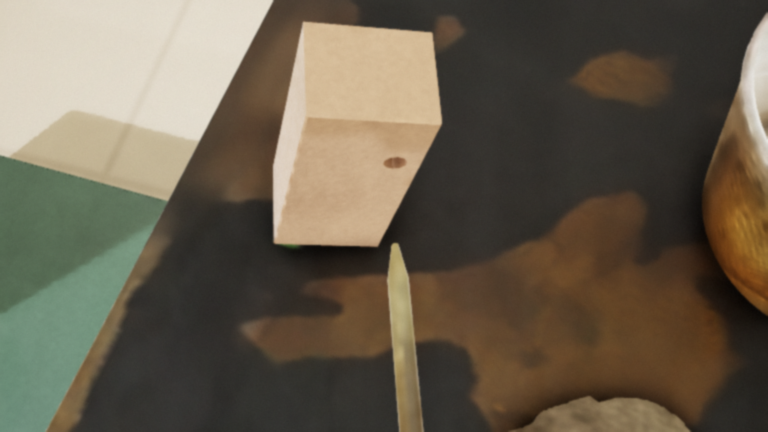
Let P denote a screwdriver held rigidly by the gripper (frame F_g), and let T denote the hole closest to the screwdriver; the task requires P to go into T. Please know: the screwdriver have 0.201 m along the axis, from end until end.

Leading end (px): (394, 244)
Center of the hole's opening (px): (395, 162)
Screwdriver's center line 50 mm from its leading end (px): (410, 402)
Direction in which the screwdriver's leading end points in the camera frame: [-0.07, -0.78, 0.62]
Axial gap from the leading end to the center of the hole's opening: 30 mm
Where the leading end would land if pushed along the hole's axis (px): (388, 154)
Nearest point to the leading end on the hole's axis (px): (402, 252)

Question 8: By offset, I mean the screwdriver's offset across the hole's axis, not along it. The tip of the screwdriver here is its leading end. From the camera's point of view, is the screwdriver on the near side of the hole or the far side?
The near side.

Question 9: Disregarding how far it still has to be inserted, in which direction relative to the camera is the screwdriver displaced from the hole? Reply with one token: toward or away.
toward

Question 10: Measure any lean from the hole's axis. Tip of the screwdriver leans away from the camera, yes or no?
Yes

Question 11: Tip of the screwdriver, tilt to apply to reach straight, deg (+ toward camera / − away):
14°

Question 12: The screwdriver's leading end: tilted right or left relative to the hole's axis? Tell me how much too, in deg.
Left, 1 deg
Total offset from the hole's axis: 6 mm
